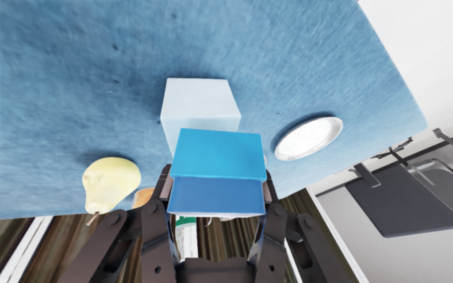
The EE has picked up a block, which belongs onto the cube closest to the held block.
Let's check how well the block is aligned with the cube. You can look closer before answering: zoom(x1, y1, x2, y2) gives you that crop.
zoom(110, 10, 330, 230)
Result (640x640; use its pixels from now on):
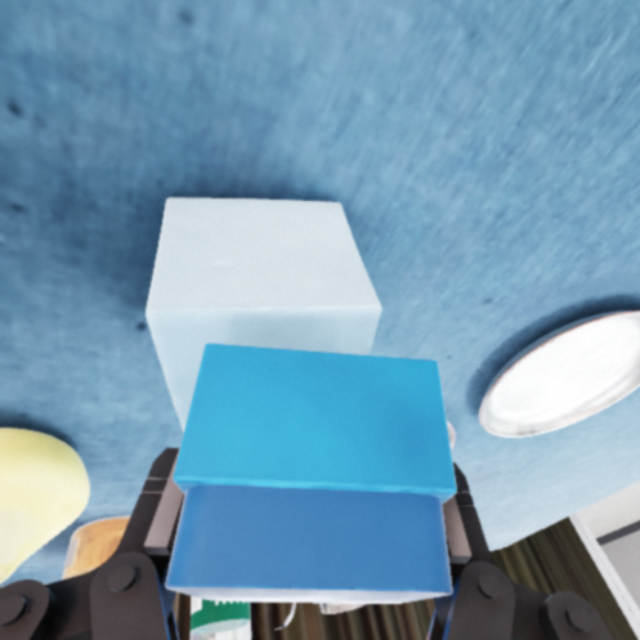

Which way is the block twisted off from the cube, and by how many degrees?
Counterclockwise, 2°

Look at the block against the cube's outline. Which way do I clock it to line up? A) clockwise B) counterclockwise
A

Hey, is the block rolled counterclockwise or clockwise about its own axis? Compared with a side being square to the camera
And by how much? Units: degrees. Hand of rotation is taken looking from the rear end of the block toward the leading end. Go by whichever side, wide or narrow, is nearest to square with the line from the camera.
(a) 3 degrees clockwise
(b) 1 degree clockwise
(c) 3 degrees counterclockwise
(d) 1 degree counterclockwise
a

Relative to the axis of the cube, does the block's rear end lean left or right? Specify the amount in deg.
left, 12 degrees

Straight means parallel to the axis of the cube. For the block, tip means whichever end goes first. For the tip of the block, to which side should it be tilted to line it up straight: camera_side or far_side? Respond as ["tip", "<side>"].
["tip", "far_side"]
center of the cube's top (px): (270,389)
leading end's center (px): (317,406)
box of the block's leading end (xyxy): [203, 342, 439, 447]
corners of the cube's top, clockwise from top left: (143,317), (380,310), (348,433), (187,449)
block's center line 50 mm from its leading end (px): (309,574)
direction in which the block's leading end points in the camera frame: [0.01, -0.85, 0.53]
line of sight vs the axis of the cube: 51 degrees
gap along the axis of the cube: 11.7 mm
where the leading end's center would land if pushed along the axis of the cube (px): (311,379)
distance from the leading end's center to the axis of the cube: 14.7 mm
